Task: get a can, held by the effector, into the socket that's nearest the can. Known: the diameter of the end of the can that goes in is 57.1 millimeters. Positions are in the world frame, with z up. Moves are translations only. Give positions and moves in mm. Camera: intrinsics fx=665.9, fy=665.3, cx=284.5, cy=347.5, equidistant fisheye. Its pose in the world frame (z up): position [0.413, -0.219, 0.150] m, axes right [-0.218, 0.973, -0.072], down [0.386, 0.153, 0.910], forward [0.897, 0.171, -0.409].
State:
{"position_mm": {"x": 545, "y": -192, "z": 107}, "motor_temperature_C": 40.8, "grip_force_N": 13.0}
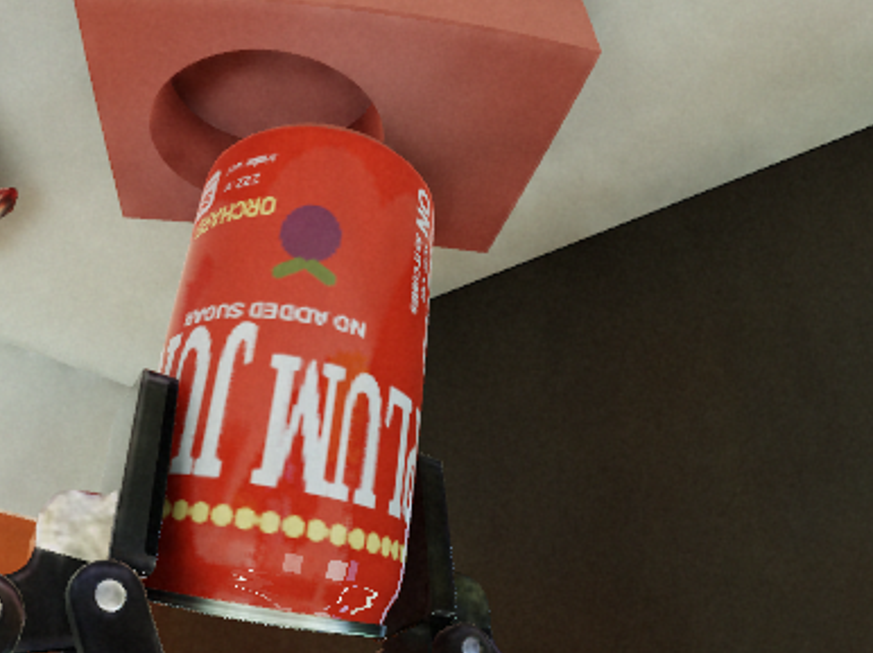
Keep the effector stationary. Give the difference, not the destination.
{"x": 0, "y": 0, "z": 0}
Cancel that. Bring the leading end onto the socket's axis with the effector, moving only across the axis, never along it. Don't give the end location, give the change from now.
{"x": -6, "y": -17, "z": 0}
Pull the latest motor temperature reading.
40.8 C
